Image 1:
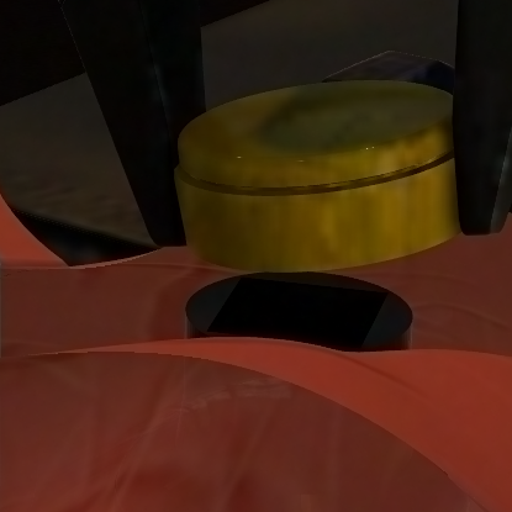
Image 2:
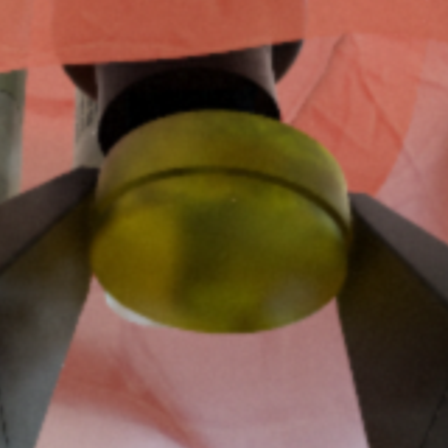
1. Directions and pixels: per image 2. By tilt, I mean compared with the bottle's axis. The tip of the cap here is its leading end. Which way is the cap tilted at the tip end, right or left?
Right
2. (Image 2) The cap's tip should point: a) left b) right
a
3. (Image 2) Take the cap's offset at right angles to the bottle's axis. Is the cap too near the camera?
No
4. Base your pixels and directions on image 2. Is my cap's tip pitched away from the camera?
Yes.
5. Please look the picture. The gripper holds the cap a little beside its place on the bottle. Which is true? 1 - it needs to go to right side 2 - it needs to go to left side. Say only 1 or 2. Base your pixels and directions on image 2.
2
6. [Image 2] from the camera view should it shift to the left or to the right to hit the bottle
to the left
